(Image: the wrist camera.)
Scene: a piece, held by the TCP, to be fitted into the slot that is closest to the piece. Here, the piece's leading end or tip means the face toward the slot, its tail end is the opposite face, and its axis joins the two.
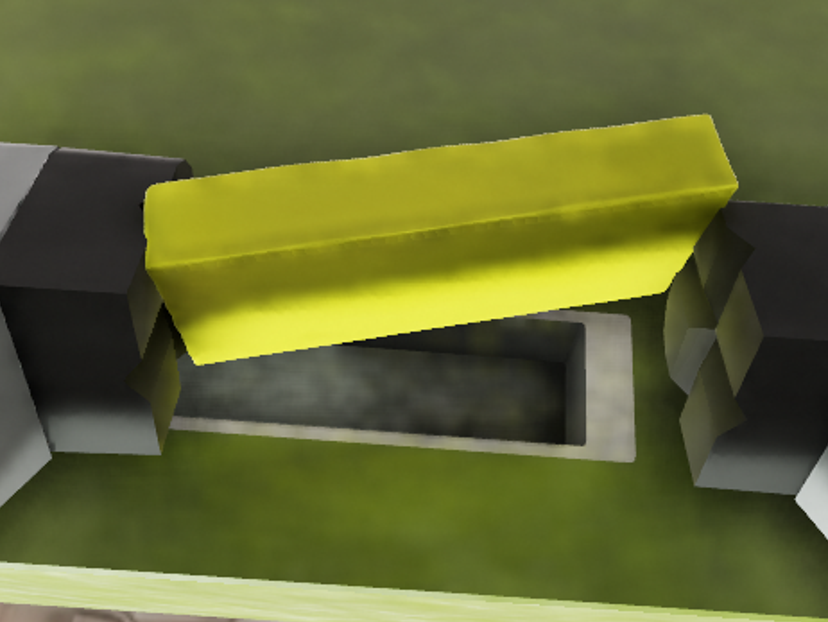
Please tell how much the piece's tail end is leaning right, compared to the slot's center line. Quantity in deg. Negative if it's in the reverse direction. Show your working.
Leading end at [433, 293]
10 mm back along its center line: [440, 243]
If it were straight, that would be at [439, 242]
The difference has a component of 1.5 px right
At about 12.29 px/mm, that's 1.5 / 12.29 = 0.1 mm
Its tail end leans asin(0.1 / 10) = 1° that way, so its leading end points left
Final answer: 1

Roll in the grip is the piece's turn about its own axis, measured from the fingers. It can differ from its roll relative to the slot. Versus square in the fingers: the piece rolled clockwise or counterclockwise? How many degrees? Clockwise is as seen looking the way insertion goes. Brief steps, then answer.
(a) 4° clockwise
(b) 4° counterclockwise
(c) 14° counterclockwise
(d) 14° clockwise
Across its leading end, its midline runs from [191, 329] to [656, 260]
Square in the fingers, that would run from [194, 277] to [666, 309]
So it's rolled about 14° counterclockwise
Final answer: c

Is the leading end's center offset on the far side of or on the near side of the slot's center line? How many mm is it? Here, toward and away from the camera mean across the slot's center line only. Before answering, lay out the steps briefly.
Leading end at [433, 293], slot at [338, 364]
Gap along the axis ≈ 10.1 mm
Pushed straight in, it lands at [428, 335]
Its miss has a component of 27.6 px to the far side
Scale that way ≈ 9.44 px/mm
Offset = 27.6 / 9.44 = 2.9 mm
Final answer: 2.9 mm to the far side

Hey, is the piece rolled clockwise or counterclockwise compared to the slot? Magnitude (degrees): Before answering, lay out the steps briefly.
Across its leading end, its midline runs from [191, 329] to [656, 260]
Matched to the slot, that would run from [195, 273] to [666, 312]
So it's rolled about 14° counterclockwise
Final answer: 14° counterclockwise

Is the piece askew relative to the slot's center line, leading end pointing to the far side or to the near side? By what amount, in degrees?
1° to the far side

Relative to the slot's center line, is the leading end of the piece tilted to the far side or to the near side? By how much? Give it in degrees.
1° to the far side

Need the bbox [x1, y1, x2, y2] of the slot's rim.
[71, 285, 587, 446]

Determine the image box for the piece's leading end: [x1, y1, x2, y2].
[188, 228, 667, 366]

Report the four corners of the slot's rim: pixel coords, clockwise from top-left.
[103, 285], [585, 322], [587, 446], [71, 408]

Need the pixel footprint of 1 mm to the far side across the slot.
9.6

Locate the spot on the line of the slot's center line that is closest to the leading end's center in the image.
[333, 324]
